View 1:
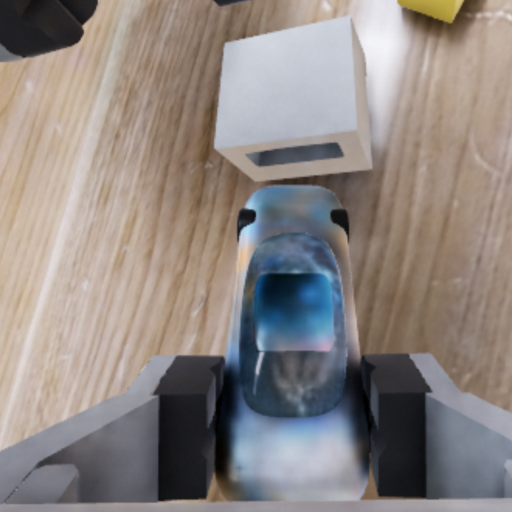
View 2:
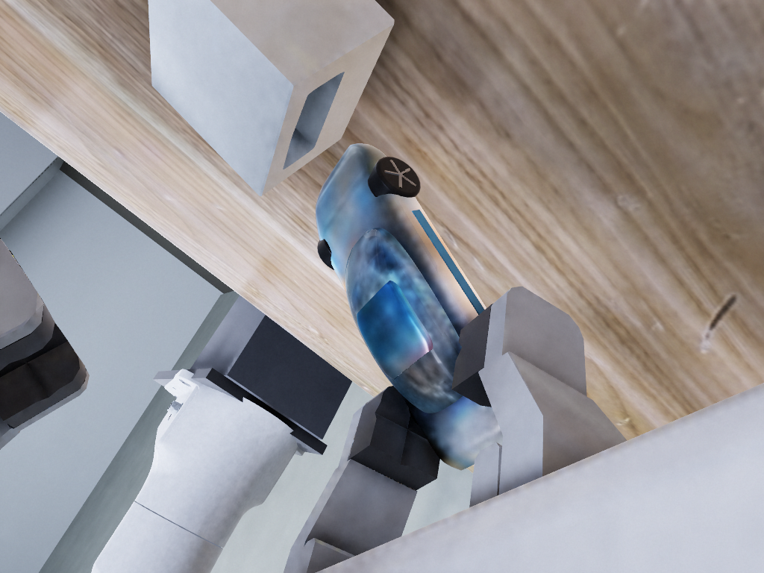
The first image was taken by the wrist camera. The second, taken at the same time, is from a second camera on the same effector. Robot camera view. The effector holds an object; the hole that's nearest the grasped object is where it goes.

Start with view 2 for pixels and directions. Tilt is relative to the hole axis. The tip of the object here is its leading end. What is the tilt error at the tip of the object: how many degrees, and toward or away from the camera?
17° away from the camera

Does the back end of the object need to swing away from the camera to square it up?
Yes

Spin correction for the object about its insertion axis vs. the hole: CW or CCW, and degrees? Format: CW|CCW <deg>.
CCW 18

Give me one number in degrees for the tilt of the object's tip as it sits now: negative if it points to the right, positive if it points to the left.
-12°

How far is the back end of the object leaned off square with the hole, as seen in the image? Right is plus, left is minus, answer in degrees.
-12°

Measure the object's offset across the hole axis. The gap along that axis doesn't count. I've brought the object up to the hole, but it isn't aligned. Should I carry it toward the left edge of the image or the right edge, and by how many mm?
The right edge, 2.9 mm

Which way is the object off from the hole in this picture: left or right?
left

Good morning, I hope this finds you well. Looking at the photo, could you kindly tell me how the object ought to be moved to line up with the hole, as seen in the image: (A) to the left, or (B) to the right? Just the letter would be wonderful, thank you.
B

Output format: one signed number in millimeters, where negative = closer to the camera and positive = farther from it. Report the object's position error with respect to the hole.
-3.4

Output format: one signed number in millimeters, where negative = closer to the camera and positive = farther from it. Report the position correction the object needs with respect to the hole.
3.4

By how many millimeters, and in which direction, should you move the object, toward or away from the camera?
3.4 mm away from the camera
